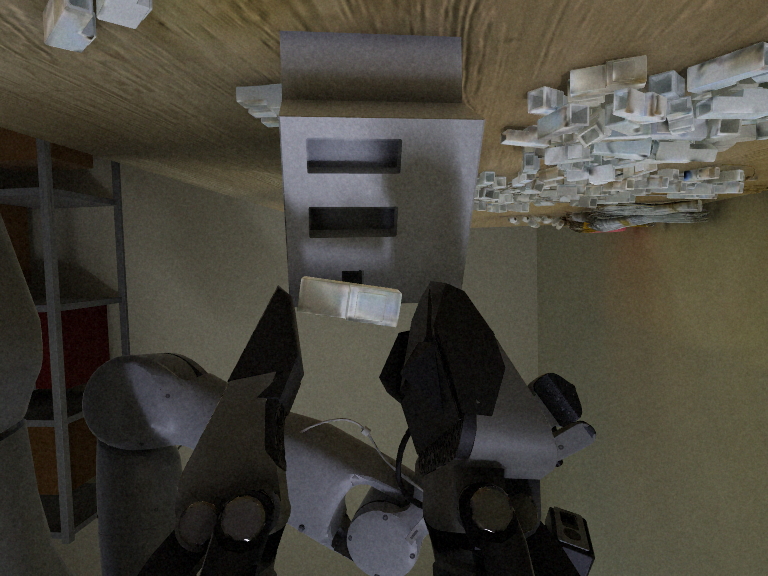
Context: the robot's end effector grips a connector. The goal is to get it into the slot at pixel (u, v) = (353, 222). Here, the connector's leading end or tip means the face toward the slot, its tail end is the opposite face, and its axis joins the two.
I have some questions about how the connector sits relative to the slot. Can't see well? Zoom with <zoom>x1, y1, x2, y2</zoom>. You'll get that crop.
<zoom>240, 160, 440, 360</zoom>
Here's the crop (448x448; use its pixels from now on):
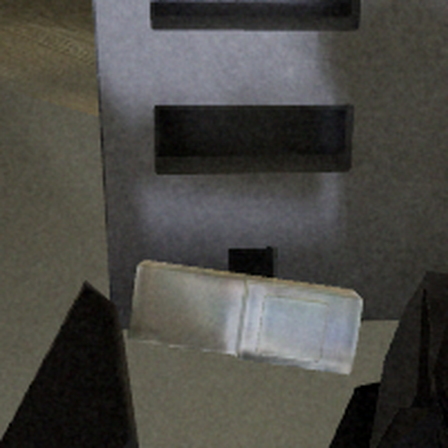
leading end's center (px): [244, 311]
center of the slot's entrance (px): [254, 139]
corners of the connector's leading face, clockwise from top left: [141, 259], [355, 289], [344, 362], [131, 333]
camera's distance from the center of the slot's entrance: 15.3 cm
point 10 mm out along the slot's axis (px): [261, 170]
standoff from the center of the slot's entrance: 25.3 mm
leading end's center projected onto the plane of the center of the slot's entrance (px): [230, 217]
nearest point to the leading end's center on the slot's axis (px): [273, 224]
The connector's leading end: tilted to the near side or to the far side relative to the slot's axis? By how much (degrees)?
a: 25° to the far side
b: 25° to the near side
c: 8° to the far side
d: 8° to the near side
a
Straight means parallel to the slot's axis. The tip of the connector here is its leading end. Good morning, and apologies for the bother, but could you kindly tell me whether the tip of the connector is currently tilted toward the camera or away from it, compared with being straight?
Away
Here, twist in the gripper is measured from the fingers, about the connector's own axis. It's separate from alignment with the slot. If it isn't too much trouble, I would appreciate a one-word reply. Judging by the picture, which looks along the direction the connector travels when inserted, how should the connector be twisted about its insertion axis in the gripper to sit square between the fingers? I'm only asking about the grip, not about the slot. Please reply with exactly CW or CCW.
CCW
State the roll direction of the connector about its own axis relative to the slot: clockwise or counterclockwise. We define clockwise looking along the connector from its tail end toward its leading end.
clockwise
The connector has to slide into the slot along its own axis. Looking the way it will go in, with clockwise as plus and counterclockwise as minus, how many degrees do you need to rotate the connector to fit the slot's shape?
-9°
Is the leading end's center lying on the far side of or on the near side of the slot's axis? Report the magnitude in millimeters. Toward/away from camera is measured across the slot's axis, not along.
10.8 mm to the far side
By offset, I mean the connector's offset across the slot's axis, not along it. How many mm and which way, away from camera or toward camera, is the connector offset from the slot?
10.8 mm away from the camera.
